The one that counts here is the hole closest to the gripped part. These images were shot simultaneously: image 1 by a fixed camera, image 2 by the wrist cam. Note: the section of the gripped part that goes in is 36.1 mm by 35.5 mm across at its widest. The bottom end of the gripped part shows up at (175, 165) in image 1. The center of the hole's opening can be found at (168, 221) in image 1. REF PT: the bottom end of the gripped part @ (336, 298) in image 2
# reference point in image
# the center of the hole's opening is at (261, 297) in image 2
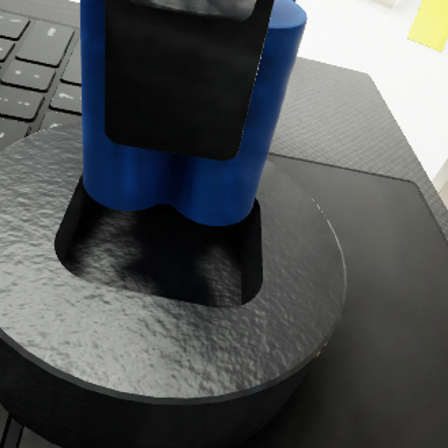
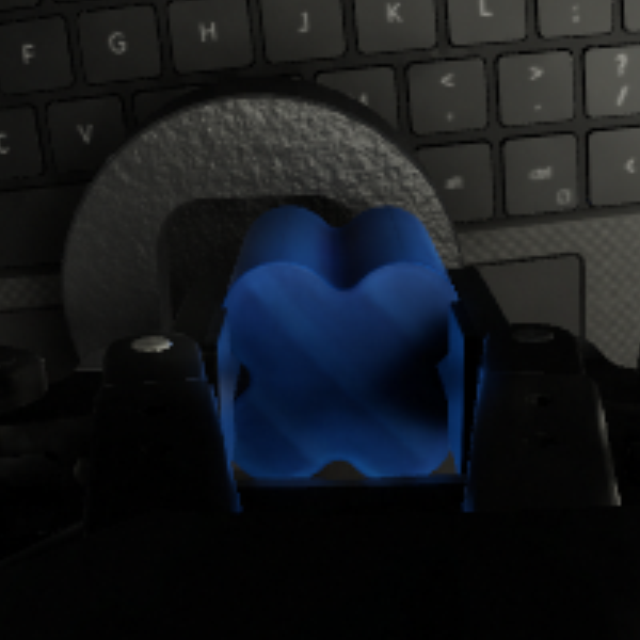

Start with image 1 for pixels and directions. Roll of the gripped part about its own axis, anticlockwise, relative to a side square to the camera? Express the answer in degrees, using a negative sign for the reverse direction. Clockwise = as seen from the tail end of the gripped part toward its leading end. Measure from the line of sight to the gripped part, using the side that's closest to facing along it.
-3

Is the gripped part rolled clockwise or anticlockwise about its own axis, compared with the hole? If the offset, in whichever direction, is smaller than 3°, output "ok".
ok

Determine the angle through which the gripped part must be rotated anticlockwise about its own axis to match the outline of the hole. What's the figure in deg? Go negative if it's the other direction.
+1

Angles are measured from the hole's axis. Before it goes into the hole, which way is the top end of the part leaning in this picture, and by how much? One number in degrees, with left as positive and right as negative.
5°

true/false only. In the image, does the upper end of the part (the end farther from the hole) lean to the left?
true

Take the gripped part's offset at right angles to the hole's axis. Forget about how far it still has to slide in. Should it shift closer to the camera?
Yes

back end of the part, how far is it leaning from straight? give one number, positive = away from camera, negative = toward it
-2°

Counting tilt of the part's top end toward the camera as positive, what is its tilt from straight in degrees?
2°
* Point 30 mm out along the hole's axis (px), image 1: (201, 94)
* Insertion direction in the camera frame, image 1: [-0.26, 0.73, 0.64]
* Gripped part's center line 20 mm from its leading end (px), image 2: (338, 331)
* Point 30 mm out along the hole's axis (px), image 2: (256, 363)
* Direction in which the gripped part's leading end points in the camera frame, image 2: [0.00, -0.18, 0.98]
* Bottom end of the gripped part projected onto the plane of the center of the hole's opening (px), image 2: (335, 290)
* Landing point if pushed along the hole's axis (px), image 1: (171, 179)

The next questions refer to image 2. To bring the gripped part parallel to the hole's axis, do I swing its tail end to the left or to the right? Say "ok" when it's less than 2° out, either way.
ok

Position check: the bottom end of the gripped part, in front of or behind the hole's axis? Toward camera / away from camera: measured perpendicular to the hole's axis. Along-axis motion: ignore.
In front

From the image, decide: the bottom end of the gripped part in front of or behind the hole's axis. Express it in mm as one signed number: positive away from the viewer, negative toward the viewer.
-1.1
